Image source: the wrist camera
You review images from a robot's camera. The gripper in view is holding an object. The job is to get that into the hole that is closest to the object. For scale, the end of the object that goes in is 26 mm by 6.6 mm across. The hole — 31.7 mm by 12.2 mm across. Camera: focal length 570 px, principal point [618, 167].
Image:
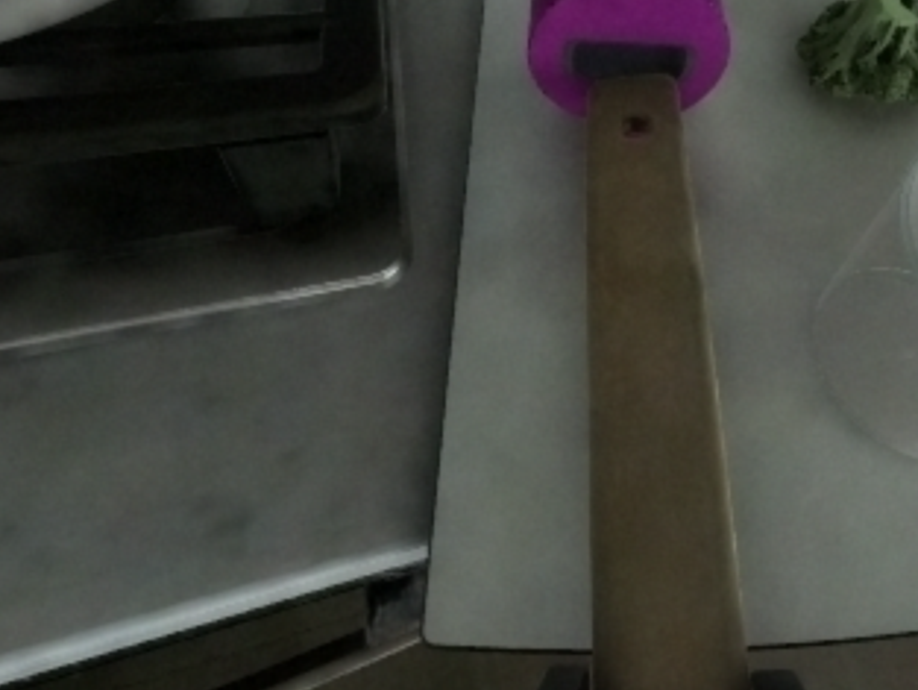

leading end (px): [631, 80]
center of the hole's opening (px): [629, 61]
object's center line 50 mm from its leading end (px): [641, 233]
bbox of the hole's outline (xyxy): [570, 41, 689, 80]
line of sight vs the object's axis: 45°
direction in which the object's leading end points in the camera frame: [-0.03, -0.81, 0.59]
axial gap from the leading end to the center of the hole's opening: 0 mm
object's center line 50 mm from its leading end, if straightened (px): [642, 234]
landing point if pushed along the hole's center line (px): [631, 80]

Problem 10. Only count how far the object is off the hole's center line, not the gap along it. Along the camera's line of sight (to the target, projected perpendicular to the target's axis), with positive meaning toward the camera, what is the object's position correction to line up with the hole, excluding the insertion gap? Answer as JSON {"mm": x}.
{"mm": 7}

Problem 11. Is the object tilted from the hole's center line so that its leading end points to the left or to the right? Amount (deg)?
0°

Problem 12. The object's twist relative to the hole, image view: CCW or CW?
CCW
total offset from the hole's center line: 7 mm
